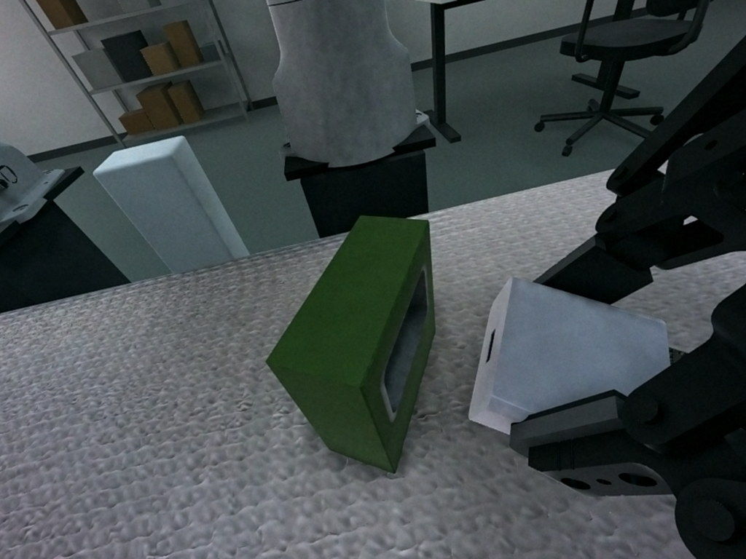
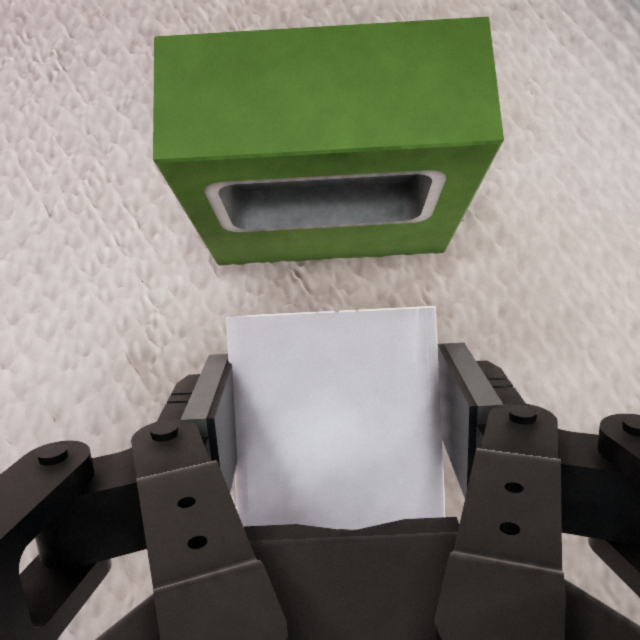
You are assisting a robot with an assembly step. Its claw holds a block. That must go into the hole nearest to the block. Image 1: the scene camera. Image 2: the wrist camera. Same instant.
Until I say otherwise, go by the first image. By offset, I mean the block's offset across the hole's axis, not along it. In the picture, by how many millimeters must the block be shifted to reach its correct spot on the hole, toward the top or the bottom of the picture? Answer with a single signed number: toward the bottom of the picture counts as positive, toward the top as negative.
+3 mm
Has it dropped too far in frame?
No
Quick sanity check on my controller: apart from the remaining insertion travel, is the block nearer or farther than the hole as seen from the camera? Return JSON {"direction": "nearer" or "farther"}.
{"direction": "nearer"}
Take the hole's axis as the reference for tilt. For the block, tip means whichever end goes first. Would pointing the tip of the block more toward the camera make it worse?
Yes
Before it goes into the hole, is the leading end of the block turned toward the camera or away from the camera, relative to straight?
toward
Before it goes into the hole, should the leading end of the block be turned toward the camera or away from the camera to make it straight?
away
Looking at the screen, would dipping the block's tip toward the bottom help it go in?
Yes
